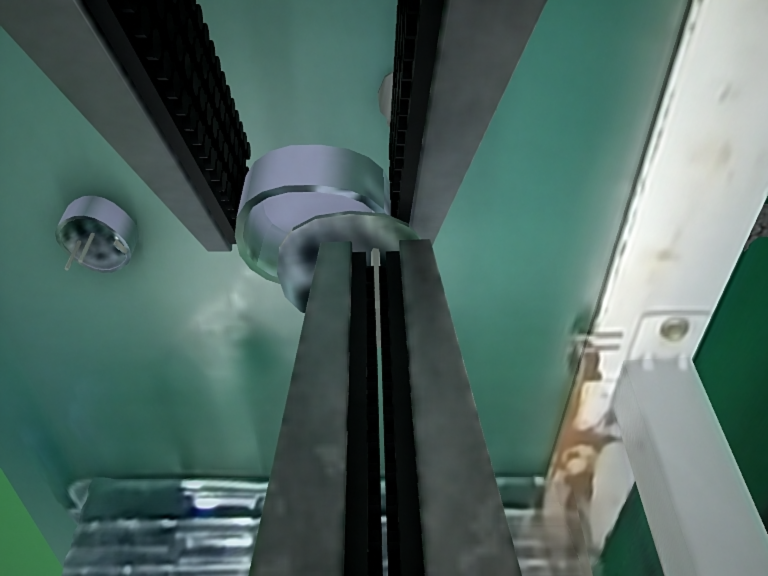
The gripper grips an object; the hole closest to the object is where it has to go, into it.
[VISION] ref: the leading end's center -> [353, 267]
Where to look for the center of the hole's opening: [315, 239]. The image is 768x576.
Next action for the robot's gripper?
Swing the object's rear end 10.6 degrees away from the viewer, pivoting on its leading end. Shift the object 6 mm to the left and 2 mm away from the viewer. Then push it straight in.
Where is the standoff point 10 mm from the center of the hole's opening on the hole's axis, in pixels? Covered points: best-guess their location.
[311, 279]
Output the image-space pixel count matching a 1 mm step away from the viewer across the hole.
4.6
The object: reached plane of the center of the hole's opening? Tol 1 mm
no
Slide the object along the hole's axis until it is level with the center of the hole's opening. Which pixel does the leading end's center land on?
[354, 231]
